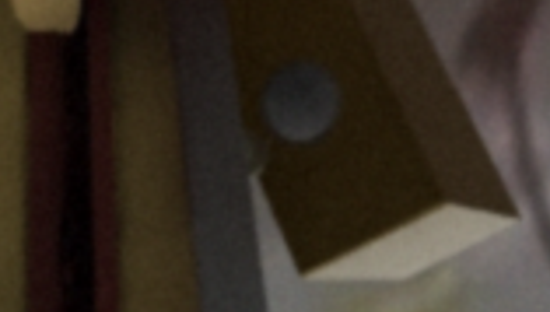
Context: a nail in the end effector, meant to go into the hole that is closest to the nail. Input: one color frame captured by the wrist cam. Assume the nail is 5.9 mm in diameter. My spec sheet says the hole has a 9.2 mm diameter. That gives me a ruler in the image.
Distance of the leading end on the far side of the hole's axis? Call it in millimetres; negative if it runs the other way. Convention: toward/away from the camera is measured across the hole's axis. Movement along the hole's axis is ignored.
+0.4

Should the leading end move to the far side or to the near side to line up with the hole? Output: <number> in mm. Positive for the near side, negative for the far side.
+0.4

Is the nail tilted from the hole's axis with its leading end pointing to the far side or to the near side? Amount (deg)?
Hard to tell from this view: probably between 35.0° to the near side and 18.0° to the far side. I'd look again from closer, or from another side.
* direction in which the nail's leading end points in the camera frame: [0.34, 0.53, 0.77]
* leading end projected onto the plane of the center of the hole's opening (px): (280,163)
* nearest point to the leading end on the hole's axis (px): (267,91)
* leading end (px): (246,156)

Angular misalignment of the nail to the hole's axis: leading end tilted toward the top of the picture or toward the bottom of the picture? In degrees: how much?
Hard to tell from this view: somewhere between 11.0° up and 42.0° down. A closer look or another angle would help.
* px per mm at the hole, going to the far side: 7.4
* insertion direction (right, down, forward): [0.36, 0.25, 0.90]
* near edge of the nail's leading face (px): (268,162)
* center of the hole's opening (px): (300,103)
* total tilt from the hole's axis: 17.8°
